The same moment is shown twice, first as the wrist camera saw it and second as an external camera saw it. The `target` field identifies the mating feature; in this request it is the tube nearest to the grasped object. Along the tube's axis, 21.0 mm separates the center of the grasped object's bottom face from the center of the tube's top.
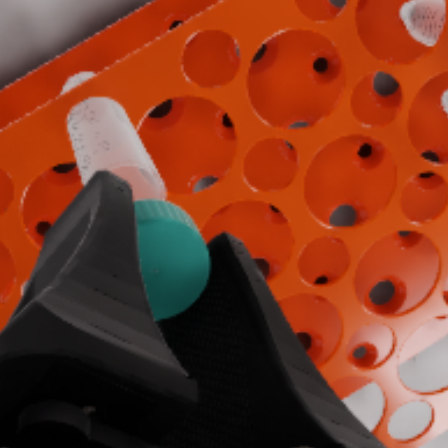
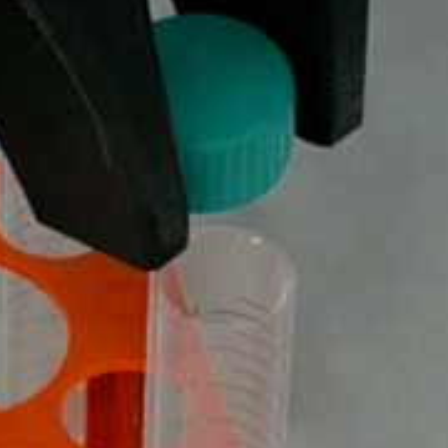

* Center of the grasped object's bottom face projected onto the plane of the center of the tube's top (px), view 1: [132, 212]
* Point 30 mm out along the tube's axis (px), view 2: [232, 86]
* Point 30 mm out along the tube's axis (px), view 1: [148, 251]
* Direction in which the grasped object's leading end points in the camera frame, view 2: [-0.03, 0.66, 0.76]

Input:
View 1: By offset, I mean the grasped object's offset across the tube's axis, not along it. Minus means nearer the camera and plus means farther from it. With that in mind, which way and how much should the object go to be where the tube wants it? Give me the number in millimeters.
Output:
-4 mm

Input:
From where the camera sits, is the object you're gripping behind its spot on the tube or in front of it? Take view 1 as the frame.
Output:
Behind
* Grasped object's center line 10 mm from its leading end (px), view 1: [155, 270]

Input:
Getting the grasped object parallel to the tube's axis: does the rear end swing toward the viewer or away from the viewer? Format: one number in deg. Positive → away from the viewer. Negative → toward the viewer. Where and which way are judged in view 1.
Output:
-0.4
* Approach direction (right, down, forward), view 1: [-0.11, -0.16, 0.98]
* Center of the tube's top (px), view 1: [127, 197]
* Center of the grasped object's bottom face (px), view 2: [196, 145]
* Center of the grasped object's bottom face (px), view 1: [146, 249]
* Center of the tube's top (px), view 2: [222, 278]
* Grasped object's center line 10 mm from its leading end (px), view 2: [198, 81]
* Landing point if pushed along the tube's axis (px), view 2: [190, 278]

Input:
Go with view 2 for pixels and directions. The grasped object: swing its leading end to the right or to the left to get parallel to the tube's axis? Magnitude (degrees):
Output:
Left, 0.3°
